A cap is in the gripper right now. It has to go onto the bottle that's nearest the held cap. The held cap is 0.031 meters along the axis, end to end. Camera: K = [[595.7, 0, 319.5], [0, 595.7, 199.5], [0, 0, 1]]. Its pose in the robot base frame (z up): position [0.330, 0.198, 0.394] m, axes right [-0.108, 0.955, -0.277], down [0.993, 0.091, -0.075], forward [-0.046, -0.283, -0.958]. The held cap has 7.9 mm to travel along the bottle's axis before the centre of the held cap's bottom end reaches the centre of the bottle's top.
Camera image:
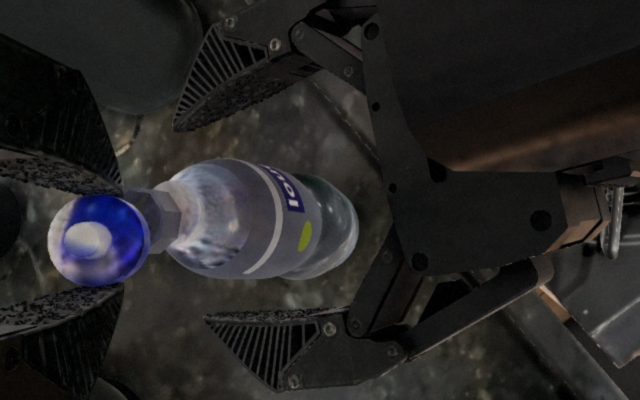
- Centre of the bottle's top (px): (134, 219)
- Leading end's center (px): (106, 240)
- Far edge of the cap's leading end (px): (60, 238)
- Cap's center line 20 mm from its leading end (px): (91, 240)
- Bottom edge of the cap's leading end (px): (102, 284)
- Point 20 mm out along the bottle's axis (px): (99, 216)
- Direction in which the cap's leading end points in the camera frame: [-0.12, 0.07, 0.99]
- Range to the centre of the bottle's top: 22.1 cm
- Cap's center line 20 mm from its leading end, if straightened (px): (66, 239)
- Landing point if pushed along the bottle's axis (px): (119, 240)
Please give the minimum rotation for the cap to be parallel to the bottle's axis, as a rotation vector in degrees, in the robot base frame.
[23, 2, 0]
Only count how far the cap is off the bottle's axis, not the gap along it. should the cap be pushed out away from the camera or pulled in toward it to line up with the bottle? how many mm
pulled in toward the camera, 6 mm
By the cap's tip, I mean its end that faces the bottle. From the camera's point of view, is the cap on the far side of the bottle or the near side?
The far side
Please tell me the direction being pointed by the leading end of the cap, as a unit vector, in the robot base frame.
[0.04, -0.39, -0.92]
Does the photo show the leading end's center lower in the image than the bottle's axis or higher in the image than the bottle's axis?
Lower
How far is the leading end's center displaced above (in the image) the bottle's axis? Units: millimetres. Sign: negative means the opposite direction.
-8
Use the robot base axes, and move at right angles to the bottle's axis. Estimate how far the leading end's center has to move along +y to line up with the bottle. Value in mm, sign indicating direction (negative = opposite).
5
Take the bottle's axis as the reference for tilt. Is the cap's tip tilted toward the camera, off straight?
No.
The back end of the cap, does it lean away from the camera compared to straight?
No
